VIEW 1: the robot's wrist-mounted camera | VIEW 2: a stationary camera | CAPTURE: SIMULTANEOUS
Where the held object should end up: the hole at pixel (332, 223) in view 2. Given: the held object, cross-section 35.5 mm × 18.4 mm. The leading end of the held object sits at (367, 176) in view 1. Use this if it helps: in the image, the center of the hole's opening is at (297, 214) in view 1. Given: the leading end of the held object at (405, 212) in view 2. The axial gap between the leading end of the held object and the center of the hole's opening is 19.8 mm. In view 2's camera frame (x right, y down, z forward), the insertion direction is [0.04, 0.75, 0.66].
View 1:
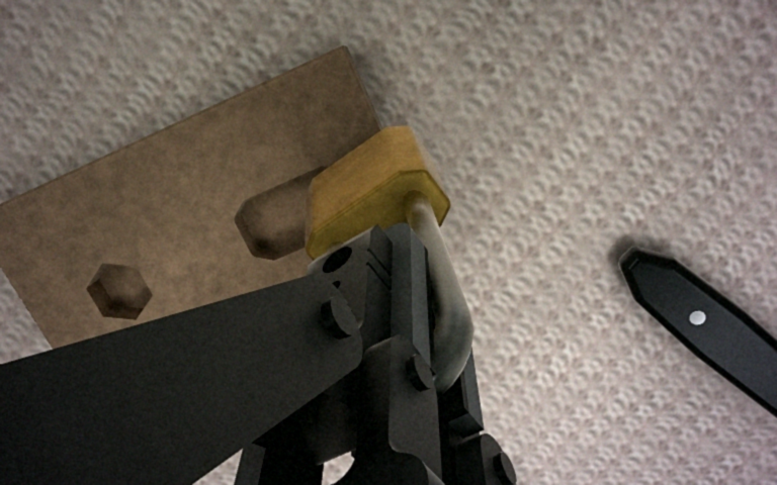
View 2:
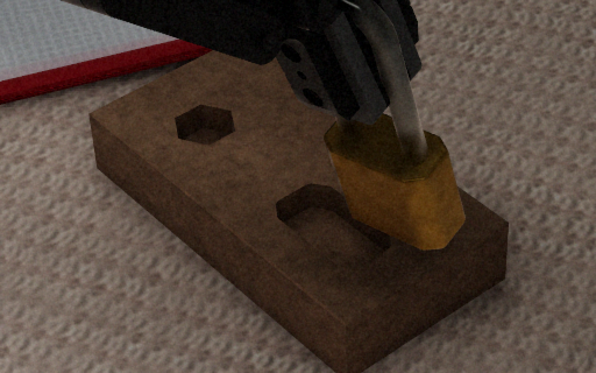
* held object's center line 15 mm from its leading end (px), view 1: (372, 199)
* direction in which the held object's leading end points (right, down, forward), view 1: [-0.10, -0.49, 0.87]
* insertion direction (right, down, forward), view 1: [-0.01, -0.27, 0.96]
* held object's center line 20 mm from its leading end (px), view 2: (392, 169)
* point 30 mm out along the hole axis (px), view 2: (330, 148)
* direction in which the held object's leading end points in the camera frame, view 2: [0.23, 0.62, 0.75]
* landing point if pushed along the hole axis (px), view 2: (404, 262)
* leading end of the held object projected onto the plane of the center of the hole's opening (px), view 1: (369, 165)

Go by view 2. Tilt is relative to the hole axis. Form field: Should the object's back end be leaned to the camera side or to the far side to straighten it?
The back end should be leaned 9° to the far side.

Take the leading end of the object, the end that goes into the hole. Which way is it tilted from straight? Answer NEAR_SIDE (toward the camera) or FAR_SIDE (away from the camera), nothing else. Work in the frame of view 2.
FAR_SIDE

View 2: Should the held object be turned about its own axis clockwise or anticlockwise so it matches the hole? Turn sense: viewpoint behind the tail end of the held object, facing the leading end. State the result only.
clockwise

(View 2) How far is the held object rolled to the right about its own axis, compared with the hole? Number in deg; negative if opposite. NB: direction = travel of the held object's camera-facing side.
12

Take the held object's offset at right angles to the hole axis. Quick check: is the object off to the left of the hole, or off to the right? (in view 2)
It's off to the right.

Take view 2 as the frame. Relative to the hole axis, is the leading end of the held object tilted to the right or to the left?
right

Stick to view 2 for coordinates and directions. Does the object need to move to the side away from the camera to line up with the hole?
Yes

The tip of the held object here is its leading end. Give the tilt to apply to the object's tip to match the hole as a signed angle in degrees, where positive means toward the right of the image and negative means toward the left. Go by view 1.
+5°

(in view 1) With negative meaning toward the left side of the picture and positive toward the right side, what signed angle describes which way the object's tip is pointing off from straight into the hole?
-5°
